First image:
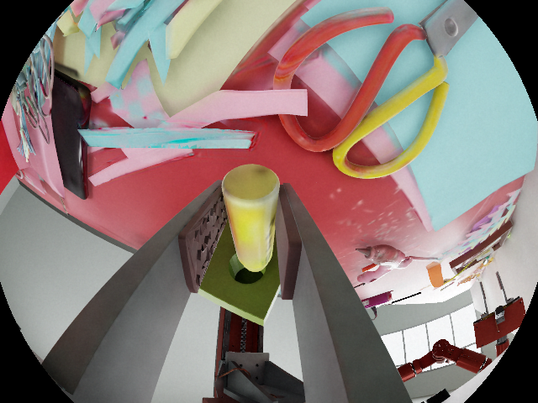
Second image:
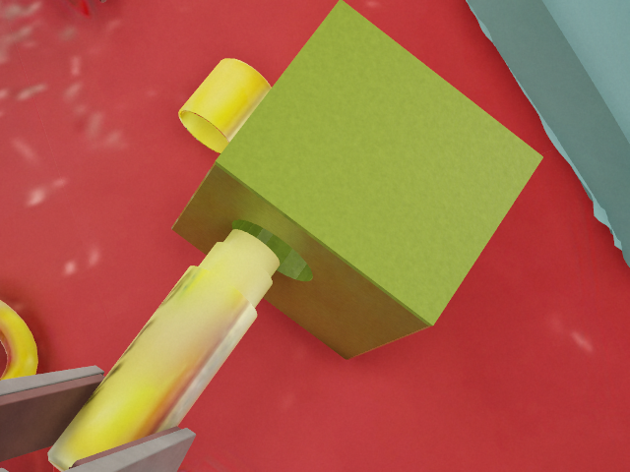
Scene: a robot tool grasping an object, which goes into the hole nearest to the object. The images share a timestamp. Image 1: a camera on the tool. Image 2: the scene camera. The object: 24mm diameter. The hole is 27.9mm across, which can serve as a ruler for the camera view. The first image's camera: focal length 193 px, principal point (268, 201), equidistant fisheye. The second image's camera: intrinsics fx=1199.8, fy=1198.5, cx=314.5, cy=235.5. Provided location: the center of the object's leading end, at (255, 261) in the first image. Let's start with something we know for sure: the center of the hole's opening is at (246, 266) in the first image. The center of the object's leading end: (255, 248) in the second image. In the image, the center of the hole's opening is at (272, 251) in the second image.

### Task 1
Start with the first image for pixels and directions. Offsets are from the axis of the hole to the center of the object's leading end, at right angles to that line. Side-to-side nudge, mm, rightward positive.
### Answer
-6.6 mm

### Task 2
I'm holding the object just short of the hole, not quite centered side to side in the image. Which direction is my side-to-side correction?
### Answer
Leftward.

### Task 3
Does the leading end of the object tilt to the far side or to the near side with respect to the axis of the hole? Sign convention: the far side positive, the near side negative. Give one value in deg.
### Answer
0

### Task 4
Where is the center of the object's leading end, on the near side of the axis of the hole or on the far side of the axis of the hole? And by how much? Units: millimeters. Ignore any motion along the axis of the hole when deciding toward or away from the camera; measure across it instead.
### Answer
3.0 mm to the far side

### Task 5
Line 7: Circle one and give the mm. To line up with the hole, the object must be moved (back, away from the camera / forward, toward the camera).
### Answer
Forward, toward the camera, 3.0 mm
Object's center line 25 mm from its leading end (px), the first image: (254, 246)
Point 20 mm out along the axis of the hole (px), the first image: (244, 255)
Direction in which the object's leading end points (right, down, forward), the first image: [-0.03, 0.65, 0.76]
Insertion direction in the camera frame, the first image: [-0.03, 0.66, 0.75]
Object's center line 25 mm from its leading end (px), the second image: (205, 315)
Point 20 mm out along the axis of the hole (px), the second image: (232, 306)
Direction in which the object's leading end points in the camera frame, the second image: [0.56, -0.77, 0.33]
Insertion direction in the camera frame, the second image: [0.55, -0.77, 0.32]
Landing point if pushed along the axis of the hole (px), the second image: (256, 247)
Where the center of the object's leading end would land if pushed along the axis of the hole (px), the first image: (255, 261)
